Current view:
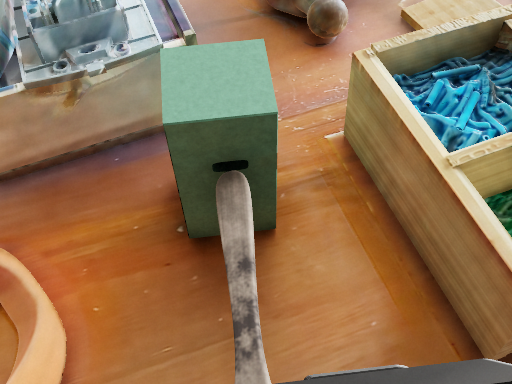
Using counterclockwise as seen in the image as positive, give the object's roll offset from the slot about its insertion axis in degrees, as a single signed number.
10
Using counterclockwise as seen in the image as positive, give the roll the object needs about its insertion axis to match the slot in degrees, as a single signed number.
-10
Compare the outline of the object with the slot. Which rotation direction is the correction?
Clockwise
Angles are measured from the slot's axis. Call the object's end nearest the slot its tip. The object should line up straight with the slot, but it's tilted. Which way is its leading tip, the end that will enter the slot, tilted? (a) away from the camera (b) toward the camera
a
